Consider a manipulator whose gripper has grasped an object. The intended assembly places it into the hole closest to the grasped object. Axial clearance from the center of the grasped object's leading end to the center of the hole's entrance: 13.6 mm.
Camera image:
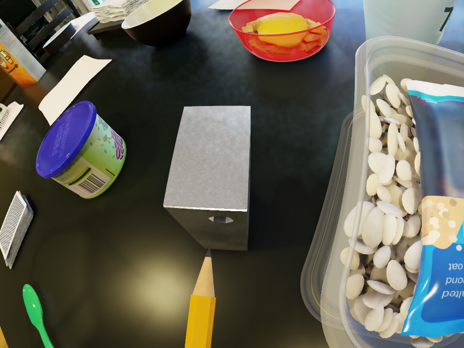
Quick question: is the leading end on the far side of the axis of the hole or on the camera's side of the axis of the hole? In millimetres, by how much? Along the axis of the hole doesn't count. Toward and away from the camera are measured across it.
10.4 mm to the camera's side
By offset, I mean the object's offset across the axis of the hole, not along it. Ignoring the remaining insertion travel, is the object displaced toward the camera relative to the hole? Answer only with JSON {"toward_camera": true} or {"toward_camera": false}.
{"toward_camera": true}
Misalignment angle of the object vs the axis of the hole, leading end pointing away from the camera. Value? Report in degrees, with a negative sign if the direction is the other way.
3
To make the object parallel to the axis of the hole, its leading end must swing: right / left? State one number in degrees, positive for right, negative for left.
-2
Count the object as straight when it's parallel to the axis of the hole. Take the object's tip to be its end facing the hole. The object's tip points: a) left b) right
b
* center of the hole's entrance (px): (221, 219)
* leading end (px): (209, 248)
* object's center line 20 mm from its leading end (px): (202, 308)
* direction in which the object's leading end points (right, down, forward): [0.09, -0.86, 0.50]
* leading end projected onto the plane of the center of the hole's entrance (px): (212, 210)
